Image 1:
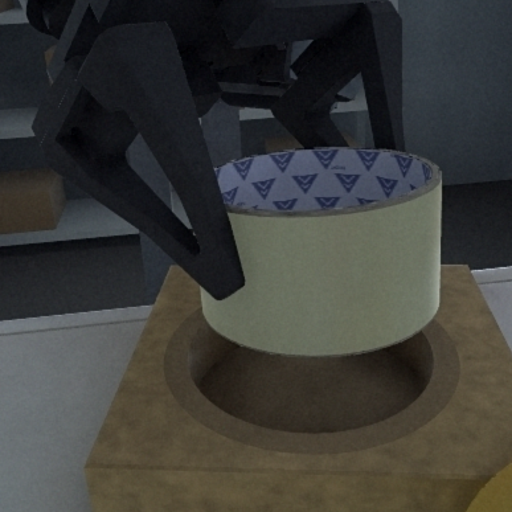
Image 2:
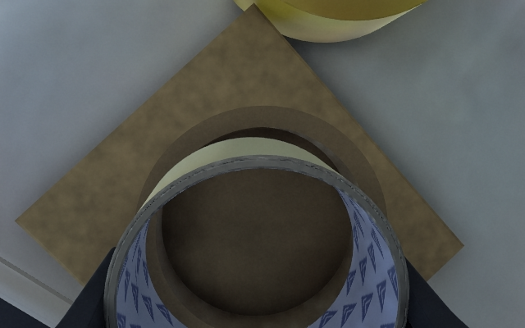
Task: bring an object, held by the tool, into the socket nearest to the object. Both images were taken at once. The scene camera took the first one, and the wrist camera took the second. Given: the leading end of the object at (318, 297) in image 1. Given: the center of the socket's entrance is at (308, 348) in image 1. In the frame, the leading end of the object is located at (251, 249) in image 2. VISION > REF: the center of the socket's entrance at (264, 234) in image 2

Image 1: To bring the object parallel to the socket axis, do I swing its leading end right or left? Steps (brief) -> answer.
Leading end at (318, 297)
30 mm back along its center line: (314, 217)
If it were straight, that would be at (317, 219)
The difference has a component of 3.5 px left
At about 2.97 px/mm, that's 3.5 / 2.97 = 1.2 mm
Its back end leans asin(1.2 / 30) = 2° that way, so its leading end points right
Answer: left

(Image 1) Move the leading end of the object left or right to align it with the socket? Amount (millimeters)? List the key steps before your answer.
Leading end at (318, 297), socket at (308, 348)
Gap along the axis ≈ 17.5 mm
Pushed straight in, it lands at (318, 338)
Its miss has a component of 10.3 px right
Scale that way ≈ 2.77 px/mm
Offset = 10.3 / 2.77 = 3.7 mm
Answer: 3.7 mm left

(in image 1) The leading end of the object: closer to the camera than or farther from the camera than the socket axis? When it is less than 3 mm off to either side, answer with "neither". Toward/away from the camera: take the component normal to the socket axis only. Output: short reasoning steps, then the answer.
Image 1: leading end at (318, 297), socket at (308, 348)
Image 2: leading end at (251, 249), socket at (264, 234)
Let g be the gap along the axis, d the offset away from image 1's camera, and s the offset to the right in image 1
s ≈ 3.7 mm
In image 1 it looks 17.8 mm out along the axis: 0.82 g + 0.57 d - 0.01 s = 17.8
In image 2 it looks -6.8 mm across the axis (right is positive): -0.96 d - 0.28 s = -6.8
Solving: g = 17.6 mm, d = 6.0 mm
Answer: farther

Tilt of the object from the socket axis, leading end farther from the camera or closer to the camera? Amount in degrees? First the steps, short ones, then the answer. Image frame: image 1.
If it were straight, the object would be seen about 60° from end-on
It's seen about 64° from end-on
Its back end leans 64 - 60 = 4° farther from the camera, so its leading end points closer to the camera
Answer: 4° closer
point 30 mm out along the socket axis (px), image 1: (307, 274)
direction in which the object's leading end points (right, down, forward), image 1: [0.08, 0.94, 0.32]
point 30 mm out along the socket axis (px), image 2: (274, 254)
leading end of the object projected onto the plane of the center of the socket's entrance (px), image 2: (247, 237)
